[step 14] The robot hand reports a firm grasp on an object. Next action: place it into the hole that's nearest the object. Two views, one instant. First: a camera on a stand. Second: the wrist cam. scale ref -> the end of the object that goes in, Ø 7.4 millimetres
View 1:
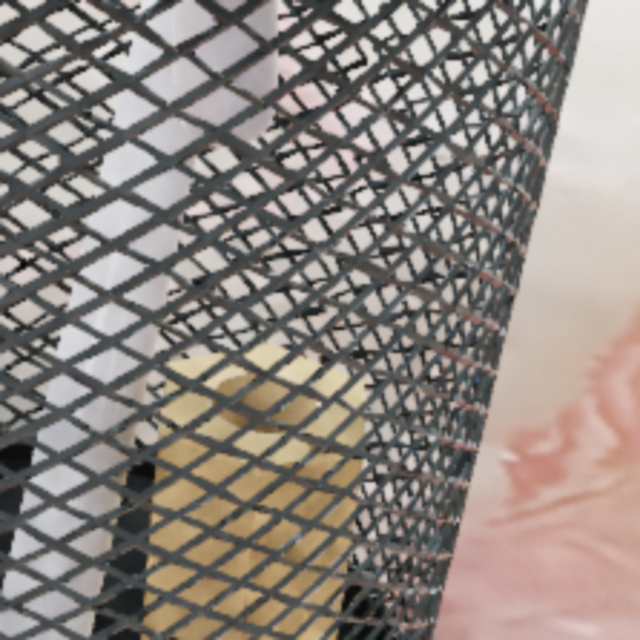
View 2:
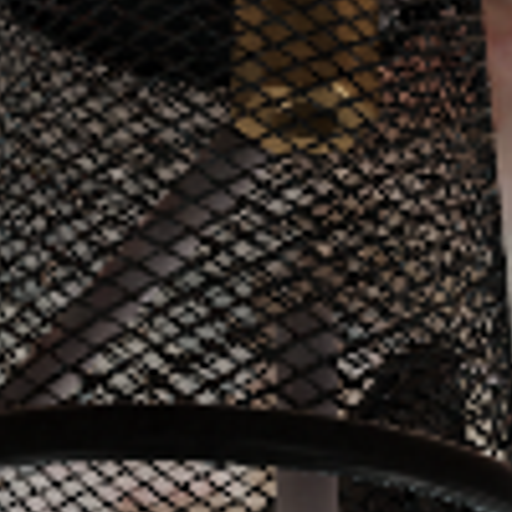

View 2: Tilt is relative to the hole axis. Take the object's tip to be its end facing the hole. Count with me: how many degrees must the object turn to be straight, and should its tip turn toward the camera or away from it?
6 degrees, away from the camera.

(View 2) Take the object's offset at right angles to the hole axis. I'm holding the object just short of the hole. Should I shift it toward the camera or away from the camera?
I should shift it toward the camera.

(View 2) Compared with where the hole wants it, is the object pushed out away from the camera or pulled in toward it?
Pushed out
